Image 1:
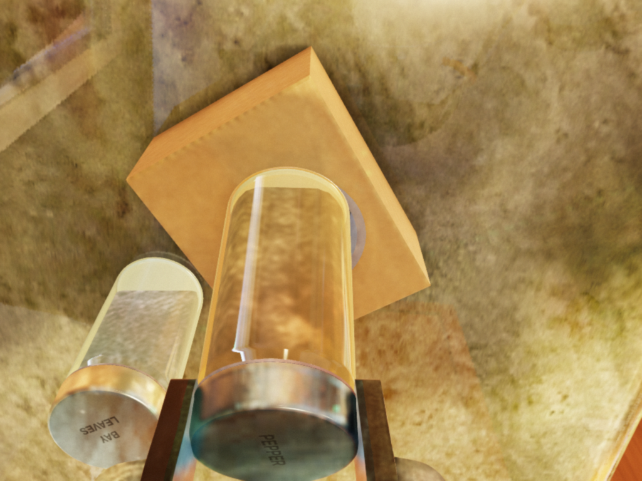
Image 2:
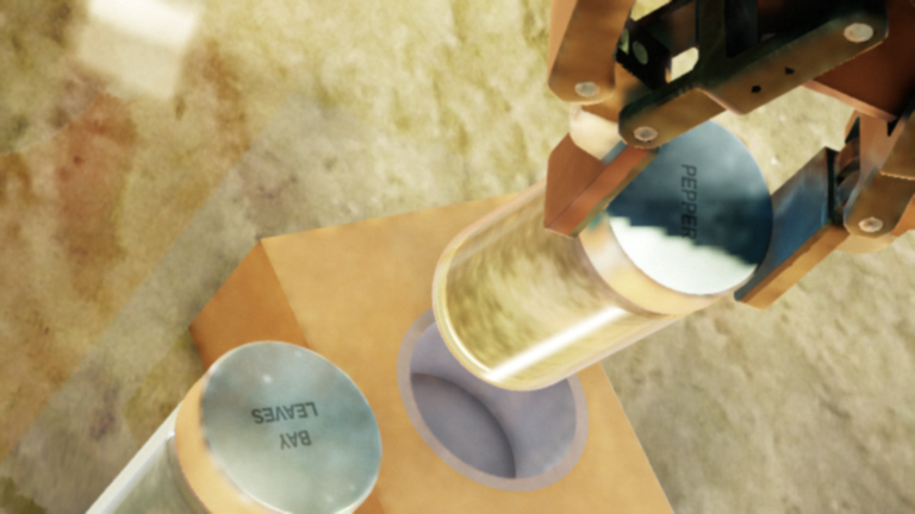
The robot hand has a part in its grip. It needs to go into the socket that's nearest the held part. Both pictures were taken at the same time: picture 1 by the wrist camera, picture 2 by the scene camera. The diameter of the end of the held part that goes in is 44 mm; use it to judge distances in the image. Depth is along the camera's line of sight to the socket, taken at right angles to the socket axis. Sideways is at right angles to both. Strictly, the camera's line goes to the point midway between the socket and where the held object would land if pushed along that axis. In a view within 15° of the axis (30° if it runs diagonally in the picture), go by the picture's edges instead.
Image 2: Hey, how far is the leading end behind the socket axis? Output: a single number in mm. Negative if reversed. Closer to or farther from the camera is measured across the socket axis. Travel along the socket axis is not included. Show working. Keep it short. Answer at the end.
Image 2: leading end at (508, 306), socket at (493, 394)
Image 1: leading end at (288, 210), socket at (298, 236)
Let g be the gap along the axis, d the offset away from image 2's camera, and s the offset to the right in image 2
s ≈ -12.5 mm
In image 2 it looks 17.9 mm out along the axis: 0.66 g + 0.75 d + 0.01 s = 17.9
In image 1 it looks -9.4 mm out along the axis: 0.5 g - 0.75 d + 0.44 s = -9.4
Solving: g = 12.2 mm, d = 13.3 mm
=> 13.3

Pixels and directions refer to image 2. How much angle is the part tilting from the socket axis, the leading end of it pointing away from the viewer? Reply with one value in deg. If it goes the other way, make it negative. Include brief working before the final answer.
If it were straight, the part would be seen about 42° from end-on
It's seen about 30° from end-on
Its back end leans 42 - 30 = 12° toward the viewer, so its leading end points away from the viewer
=> 12

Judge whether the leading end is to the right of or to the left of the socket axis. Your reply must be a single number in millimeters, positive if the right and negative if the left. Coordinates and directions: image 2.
-12.5
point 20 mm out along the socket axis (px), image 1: (296, 263)
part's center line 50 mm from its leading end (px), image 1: (281, 320)
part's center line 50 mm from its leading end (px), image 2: (602, 252)
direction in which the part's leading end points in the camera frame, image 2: [-0.42, 0.27, 0.87]
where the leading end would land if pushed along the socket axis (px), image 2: (486, 330)
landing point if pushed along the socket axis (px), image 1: (290, 195)

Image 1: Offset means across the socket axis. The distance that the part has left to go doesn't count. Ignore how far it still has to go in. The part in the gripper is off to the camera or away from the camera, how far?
To the camera, 17.7 mm.

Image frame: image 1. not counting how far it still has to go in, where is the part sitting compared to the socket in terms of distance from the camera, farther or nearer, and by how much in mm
nearer, 17.7 mm

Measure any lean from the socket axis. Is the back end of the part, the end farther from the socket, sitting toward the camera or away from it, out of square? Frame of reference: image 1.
Away from it

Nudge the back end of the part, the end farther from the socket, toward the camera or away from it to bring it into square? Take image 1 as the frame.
Toward the camera
